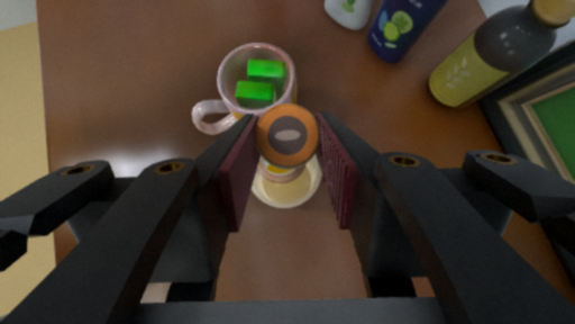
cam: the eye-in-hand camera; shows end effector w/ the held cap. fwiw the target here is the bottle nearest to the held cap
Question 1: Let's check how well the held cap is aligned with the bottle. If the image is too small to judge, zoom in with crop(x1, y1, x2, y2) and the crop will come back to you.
crop(220, 100, 340, 220)
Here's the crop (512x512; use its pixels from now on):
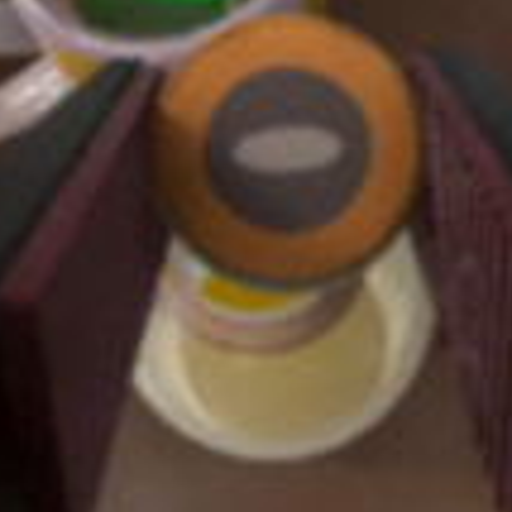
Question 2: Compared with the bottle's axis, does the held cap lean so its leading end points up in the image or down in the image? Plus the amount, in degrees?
Up, 7 deg
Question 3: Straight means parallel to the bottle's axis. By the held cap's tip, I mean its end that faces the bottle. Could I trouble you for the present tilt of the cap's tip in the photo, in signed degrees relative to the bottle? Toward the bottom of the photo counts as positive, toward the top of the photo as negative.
-7°
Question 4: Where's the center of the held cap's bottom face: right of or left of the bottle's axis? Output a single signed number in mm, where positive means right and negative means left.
5.3
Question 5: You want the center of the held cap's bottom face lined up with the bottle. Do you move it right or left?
Left
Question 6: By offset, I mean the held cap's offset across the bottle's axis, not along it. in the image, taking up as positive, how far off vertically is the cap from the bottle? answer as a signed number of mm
+3.3 mm
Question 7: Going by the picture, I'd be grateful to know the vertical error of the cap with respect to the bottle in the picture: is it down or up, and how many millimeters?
Up, 3.3 mm
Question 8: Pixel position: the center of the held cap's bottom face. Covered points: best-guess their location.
x=288, y=169
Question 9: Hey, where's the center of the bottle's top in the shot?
x=257, y=237
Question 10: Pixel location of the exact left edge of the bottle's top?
x=148, y=238
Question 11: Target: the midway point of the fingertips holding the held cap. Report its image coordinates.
x=287, y=143
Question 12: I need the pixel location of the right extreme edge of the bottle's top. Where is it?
x=367, y=237
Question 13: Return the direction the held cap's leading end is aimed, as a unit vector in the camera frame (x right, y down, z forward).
[0.01, 0.06, 1.00]
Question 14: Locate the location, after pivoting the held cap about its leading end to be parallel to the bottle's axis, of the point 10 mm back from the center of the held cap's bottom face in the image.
x=286, y=144
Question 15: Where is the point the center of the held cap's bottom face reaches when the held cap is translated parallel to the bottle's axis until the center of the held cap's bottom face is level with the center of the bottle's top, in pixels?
x=292, y=216
